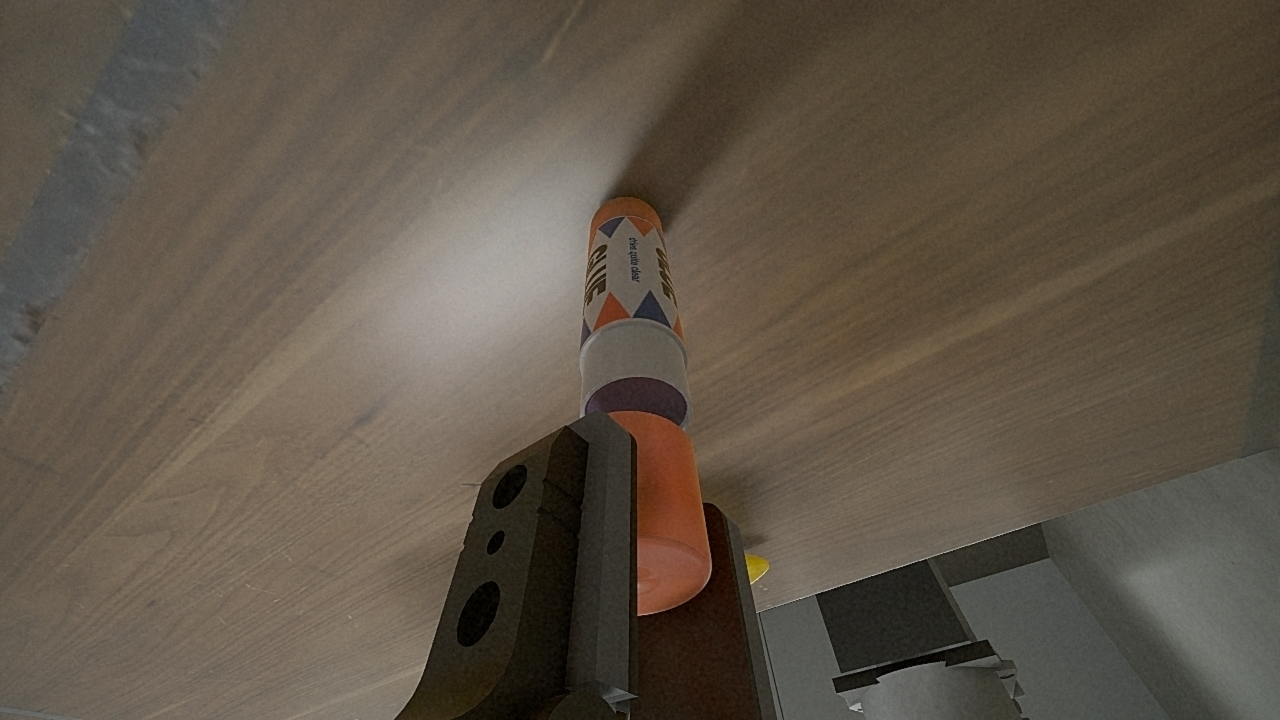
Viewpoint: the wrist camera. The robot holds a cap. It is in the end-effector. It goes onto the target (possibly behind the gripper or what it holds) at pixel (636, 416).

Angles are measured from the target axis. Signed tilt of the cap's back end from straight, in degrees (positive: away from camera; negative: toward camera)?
-2°
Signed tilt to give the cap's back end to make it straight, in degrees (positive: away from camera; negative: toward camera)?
+2°
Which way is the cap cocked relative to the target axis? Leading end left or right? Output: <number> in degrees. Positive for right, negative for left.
0
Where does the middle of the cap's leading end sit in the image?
[626, 459]
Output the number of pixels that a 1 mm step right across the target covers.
4.6
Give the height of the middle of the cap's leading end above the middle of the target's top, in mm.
11.4 mm
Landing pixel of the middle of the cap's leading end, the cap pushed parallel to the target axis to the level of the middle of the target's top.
[625, 417]
